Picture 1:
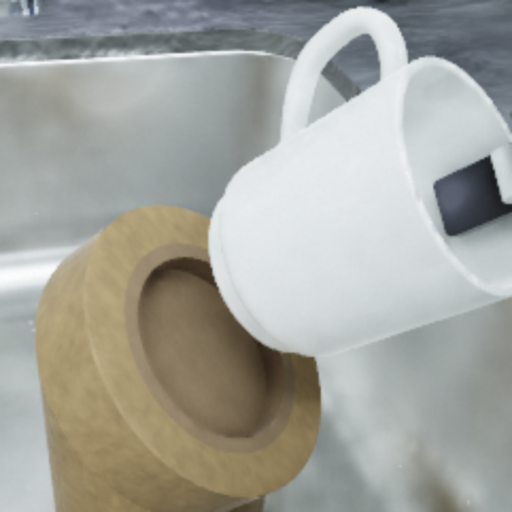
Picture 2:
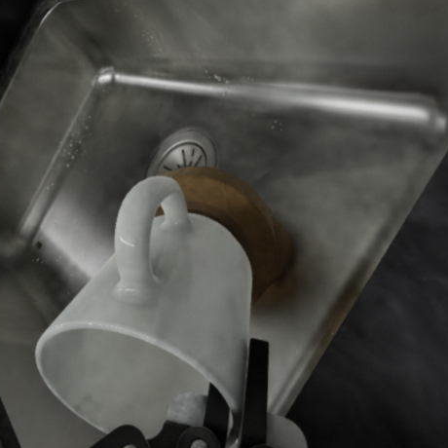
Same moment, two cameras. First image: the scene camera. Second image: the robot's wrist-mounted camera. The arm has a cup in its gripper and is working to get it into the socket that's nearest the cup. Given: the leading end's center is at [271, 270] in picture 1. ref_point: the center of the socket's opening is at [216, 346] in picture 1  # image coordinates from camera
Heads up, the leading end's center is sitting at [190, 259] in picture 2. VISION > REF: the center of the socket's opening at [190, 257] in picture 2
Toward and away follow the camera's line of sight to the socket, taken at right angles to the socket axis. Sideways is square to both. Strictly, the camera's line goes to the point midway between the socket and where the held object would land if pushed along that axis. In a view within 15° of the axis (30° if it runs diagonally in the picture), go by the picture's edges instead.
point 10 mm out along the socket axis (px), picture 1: [233, 336]
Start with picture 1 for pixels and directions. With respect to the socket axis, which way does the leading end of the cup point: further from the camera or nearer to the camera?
further
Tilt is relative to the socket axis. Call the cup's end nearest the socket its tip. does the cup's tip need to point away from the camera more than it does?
no
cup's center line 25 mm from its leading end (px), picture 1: [321, 247]
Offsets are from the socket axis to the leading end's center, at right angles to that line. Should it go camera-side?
Yes.
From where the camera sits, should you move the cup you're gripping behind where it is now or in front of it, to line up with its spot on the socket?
In front
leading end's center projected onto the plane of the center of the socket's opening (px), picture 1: [213, 305]
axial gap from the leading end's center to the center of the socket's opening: 33 mm
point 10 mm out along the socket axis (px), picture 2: [187, 264]
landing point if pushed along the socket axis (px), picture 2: [200, 237]
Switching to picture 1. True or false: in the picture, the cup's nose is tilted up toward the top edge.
True
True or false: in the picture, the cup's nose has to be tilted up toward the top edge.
False
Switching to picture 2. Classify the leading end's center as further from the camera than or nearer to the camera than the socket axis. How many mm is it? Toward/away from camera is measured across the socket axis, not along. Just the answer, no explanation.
18 mm nearer
